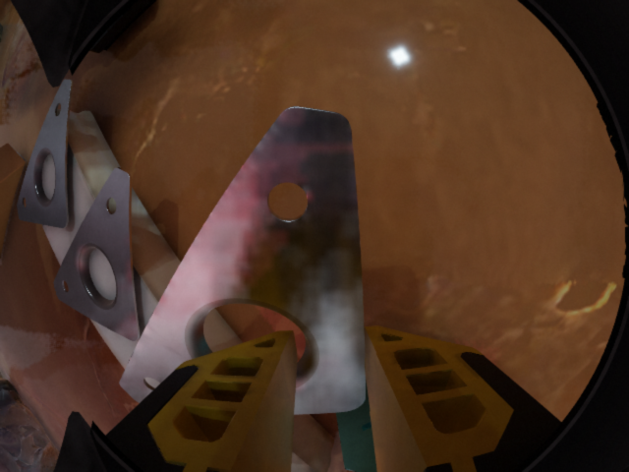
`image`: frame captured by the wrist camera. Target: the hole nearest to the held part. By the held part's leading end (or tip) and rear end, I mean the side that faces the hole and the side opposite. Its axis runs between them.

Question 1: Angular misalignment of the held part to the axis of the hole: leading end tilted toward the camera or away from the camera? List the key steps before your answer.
Leading end at (358, 405)
50 mm back along its center line: (243, 348)
If it were straight, that would be at (252, 357)
The difference has a component of 14.9 px away from the camera
At about 1.49 px/mm, that's 14.9 / 1.49 = 10.0 mm
Its rear end leans asin(10.0 / 50) = 12° that way, so its leading end points toward the camera
So: Toward
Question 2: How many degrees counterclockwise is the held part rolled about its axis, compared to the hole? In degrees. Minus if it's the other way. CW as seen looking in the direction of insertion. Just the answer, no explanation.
1
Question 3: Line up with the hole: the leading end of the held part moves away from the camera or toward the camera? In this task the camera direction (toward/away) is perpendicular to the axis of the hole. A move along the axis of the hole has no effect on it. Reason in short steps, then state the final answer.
Leading end at (358, 405), hole at (387, 416)
Gap along the axis ≈ 25.2 mm
Pushed straight in, it lands at (393, 417)
Its miss has a component of 5.5 px toward the camera
Scale that way ≈ 1.82 px/mm
Offset = 5.5 / 1.82 = 3.0 mm
So: Away
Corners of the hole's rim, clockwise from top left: (361, 425), (414, 398), (416, 404), (362, 431)
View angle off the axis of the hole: 35°
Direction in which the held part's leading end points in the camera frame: [0.79, 0.57, 0.24]
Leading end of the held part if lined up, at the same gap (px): (353, 403)
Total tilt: 12°
